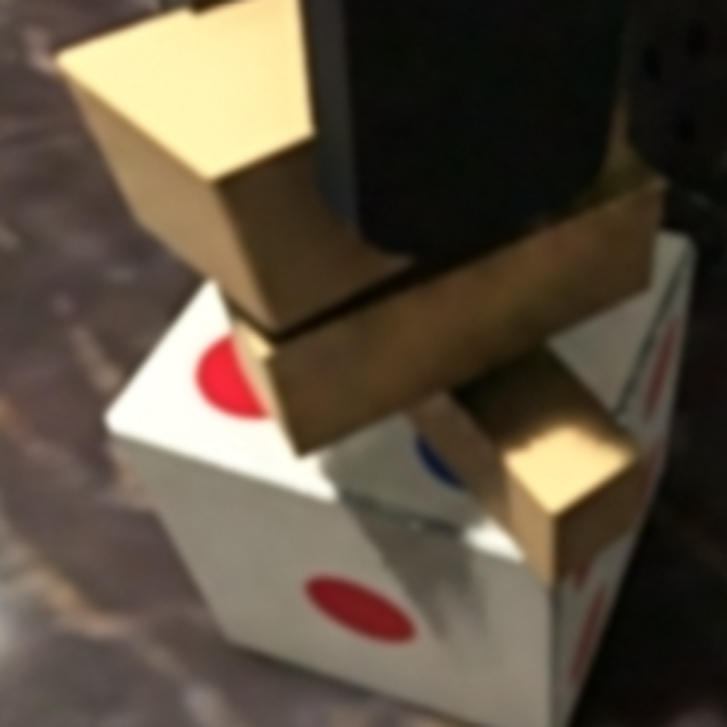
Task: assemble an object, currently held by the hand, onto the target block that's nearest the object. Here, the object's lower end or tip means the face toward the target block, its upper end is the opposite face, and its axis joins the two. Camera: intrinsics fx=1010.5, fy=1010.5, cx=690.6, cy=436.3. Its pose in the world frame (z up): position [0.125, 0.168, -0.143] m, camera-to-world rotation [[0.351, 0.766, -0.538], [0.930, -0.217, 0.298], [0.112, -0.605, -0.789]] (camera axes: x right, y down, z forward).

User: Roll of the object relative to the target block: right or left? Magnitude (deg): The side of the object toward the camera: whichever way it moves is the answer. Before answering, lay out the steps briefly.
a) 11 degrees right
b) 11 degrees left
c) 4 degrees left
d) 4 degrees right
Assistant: Across its lower end, its midline runs from [191, 282] to [564, 101]
Matched to the target block, that would run from [184, 273] to [572, 107]
So it's rolled about 4° right
Answer: d

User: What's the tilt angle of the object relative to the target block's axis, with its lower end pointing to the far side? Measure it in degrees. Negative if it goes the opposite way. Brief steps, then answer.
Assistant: If it were straight, the object would be seen about 51° from end-on
It's seen about 51° from end-on
Its upper end leans 51 - 51 = 0°
Answer: 0

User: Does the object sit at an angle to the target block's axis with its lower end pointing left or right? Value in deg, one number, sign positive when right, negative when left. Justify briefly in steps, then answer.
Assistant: Lower end at [395, 183]
10 mm back along its center line: [371, 79]
If it were straight, that would be at [379, 78]
The difference has a component of 8.2 px left
At about 13.55 px/mm, that's 8.2 / 13.55 = 0.6 mm
Its upper end leans asin(0.6 / 10) = 3° that way, so its lower end points right
Answer: +3

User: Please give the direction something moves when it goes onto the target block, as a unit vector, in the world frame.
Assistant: [0.00, 0.00, -1.00]

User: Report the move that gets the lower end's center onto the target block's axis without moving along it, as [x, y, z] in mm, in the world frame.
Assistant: [-1.4, 4.6, 0.0]

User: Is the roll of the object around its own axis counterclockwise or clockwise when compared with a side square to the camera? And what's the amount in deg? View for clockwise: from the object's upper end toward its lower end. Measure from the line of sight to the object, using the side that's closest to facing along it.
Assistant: 25 degrees counterclockwise

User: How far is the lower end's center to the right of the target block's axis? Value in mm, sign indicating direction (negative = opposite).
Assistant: -4.4

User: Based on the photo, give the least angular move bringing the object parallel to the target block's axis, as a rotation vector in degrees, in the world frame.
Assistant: [-3, 0, 0]

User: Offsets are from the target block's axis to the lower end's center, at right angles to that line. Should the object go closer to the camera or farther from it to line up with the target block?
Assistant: Farther

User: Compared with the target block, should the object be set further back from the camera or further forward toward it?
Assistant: Further back

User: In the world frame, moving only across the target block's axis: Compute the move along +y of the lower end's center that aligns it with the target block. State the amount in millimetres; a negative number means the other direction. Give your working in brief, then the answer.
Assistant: Move right ≈ 4.4 mm, along [0.13, 0.99, 0.00]
Move to the far side ≈ 2.0 mm, along [-0.99, 0.13, 0.00]
y: 4.4 × 0.99 + 2.0 × 0.13 = 4.6 mm
Answer: +4.6
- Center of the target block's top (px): [450, 217]
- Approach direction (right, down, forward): [-0.11, 0.60, 0.79]
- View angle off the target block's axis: 49 degrees
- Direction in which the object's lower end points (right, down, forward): [-0.05, 0.59, 0.80]
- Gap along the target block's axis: 5.8 mm
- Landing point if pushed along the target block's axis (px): [402, 235]
